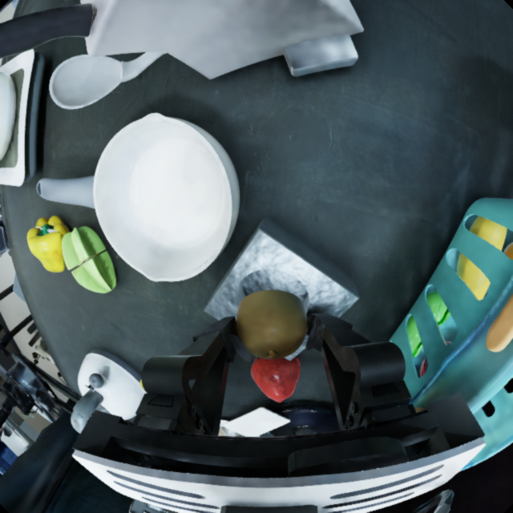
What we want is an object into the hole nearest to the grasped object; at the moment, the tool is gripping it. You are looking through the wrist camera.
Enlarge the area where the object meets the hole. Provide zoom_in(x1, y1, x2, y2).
zoom_in(220, 240, 350, 370)
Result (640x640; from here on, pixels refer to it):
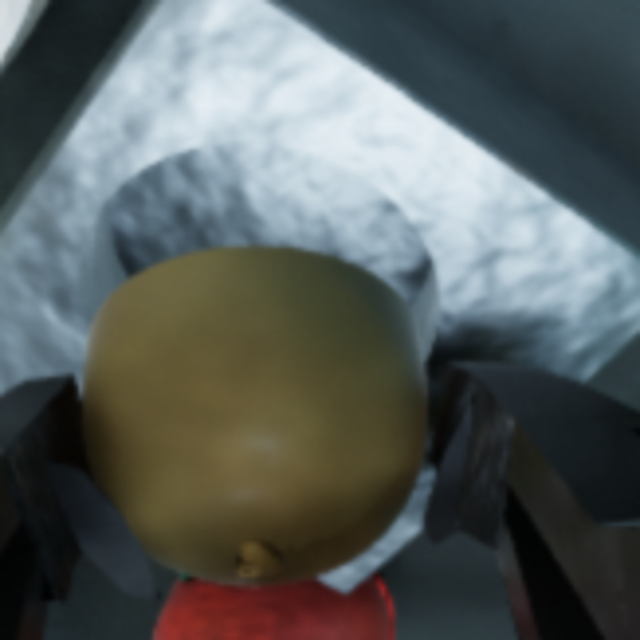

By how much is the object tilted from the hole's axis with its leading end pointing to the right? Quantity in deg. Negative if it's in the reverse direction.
-11

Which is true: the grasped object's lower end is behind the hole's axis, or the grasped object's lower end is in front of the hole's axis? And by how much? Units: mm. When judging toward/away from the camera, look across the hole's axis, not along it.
2.8 mm behind

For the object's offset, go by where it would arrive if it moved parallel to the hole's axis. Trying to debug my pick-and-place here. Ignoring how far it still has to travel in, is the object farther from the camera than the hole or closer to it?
Farther

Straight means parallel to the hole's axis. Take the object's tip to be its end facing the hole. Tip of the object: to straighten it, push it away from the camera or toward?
Away
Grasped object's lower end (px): (251, 352)
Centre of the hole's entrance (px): (254, 306)
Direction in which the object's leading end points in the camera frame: [0.00, -0.64, 0.77]
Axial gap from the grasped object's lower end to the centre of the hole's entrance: 7.1 mm
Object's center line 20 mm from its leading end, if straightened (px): (232, 446)
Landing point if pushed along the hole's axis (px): (256, 322)
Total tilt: 18°
